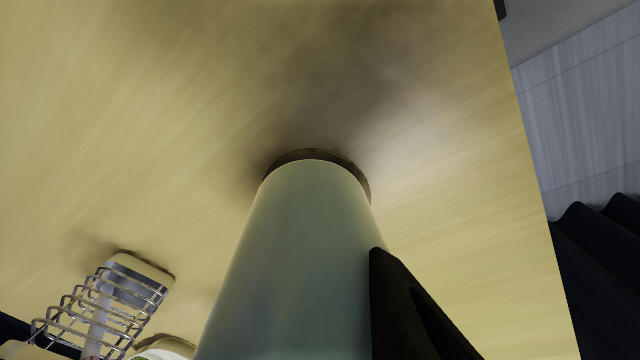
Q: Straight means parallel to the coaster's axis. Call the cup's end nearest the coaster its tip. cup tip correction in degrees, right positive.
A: 9

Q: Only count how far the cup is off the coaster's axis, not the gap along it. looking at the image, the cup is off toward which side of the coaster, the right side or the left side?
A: the left side

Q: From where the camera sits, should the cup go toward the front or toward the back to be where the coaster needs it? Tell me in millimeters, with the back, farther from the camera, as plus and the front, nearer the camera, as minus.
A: +5.1 mm

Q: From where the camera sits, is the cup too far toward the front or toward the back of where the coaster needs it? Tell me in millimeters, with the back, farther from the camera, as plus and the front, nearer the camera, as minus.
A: -5.1 mm
